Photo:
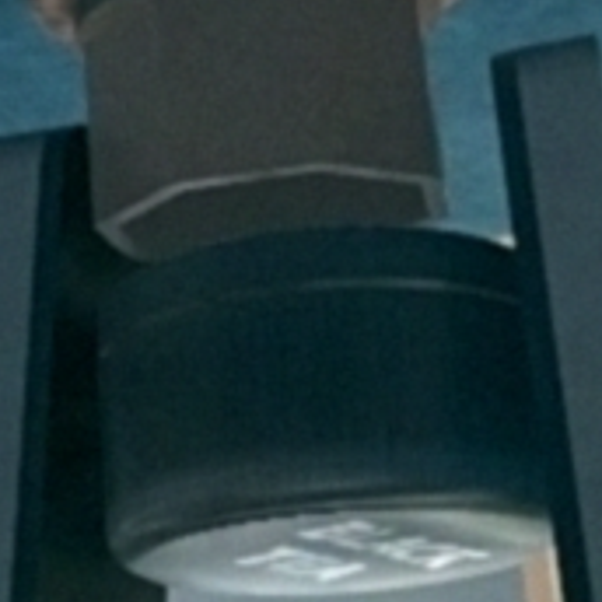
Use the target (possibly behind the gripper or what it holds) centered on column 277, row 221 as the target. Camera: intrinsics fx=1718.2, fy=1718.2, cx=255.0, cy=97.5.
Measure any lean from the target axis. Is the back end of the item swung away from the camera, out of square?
No
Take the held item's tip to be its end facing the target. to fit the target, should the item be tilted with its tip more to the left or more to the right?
left
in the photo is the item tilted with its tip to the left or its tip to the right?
right
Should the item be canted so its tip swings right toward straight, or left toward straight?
Left
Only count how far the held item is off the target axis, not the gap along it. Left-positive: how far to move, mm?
2.5 mm
